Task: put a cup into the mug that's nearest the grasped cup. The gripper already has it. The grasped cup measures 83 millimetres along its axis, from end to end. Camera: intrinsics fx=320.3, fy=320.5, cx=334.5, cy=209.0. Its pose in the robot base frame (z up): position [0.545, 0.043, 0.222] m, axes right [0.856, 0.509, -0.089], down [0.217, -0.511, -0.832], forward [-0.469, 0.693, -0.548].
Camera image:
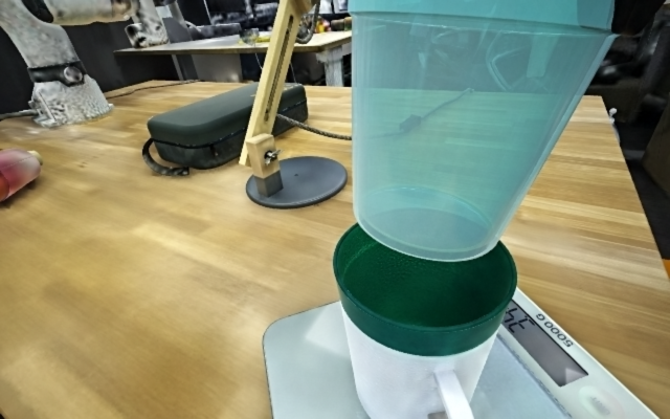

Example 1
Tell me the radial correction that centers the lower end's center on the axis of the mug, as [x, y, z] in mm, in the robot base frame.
[-0.2, -0.1, 0.0]
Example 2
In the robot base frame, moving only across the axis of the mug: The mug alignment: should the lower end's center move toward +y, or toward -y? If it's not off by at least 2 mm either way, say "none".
none
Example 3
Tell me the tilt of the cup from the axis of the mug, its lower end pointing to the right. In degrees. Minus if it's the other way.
-8.0
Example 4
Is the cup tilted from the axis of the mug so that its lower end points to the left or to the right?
Left
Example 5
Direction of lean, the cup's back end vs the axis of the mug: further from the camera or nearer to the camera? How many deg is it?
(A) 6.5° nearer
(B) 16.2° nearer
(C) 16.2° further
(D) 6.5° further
D
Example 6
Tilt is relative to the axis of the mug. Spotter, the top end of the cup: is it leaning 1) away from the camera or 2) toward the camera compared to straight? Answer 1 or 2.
1
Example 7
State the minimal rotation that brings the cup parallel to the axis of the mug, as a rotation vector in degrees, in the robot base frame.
[8, -6, 0]
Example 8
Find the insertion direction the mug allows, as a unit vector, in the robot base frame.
[0.00, 0.00, -1.00]
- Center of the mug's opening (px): (419, 255)
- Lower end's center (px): (422, 219)
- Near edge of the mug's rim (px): (414, 325)
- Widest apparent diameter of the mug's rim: 177 px
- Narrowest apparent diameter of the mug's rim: 115 px
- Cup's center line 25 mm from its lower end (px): (436, 160)
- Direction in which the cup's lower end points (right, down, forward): [-0.07, 0.87, 0.49]
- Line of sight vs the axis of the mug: 48.6°
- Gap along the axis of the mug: 18.9 mm
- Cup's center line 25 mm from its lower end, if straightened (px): (426, 162)
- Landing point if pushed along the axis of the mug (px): (419, 255)
